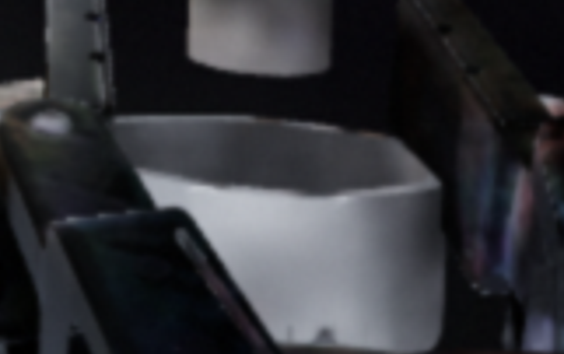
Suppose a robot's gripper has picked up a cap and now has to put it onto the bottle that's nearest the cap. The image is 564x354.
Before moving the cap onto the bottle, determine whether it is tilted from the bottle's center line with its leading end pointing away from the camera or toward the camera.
Toward
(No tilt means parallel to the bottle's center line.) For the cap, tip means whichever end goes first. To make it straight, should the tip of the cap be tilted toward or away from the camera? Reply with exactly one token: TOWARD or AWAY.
AWAY
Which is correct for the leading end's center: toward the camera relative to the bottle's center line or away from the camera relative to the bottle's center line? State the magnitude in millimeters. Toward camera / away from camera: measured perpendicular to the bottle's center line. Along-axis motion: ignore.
Unclear from this view: probably between 3.0 mm toward and 9.0 mm away. A closer look or another angle would help.
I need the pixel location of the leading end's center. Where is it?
[258, 150]
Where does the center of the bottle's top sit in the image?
[258, 61]
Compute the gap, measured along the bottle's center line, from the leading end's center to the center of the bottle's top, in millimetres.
11.2 mm
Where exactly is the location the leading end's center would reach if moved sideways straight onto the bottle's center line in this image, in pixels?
[256, 148]
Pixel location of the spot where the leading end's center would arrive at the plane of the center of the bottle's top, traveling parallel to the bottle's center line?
[261, 62]
